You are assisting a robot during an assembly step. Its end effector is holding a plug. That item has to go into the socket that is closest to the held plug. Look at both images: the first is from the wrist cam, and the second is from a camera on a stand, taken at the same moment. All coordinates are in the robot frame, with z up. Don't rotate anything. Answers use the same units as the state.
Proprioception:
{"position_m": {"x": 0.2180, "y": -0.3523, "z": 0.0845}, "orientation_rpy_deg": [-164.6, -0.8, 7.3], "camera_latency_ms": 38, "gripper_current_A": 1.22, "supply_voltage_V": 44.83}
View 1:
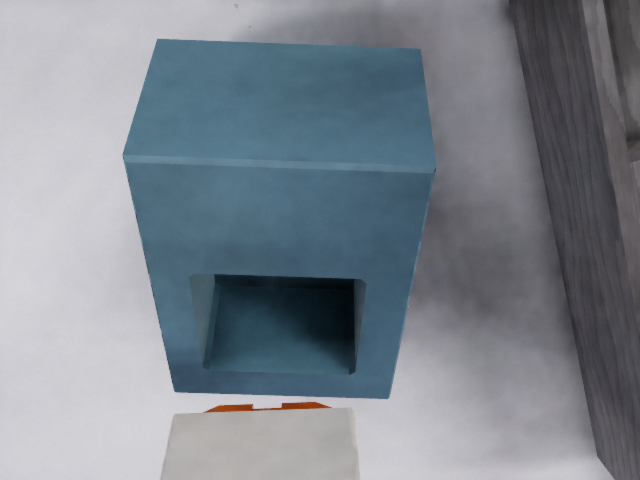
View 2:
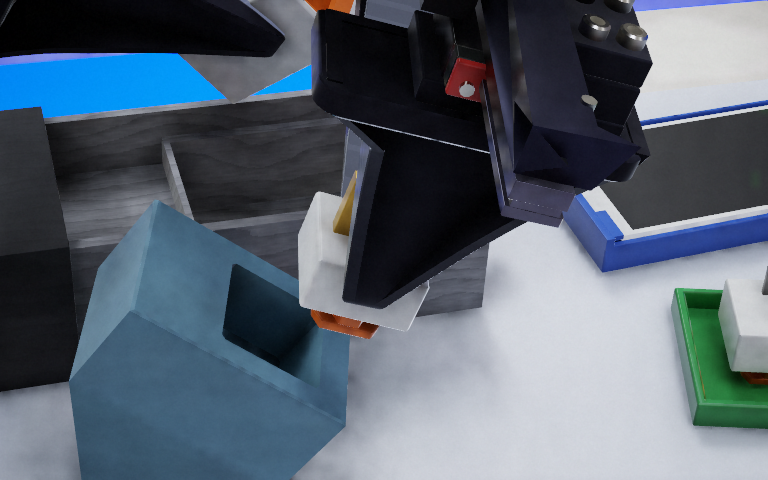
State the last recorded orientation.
[-164.6, -0.8, 7.3]
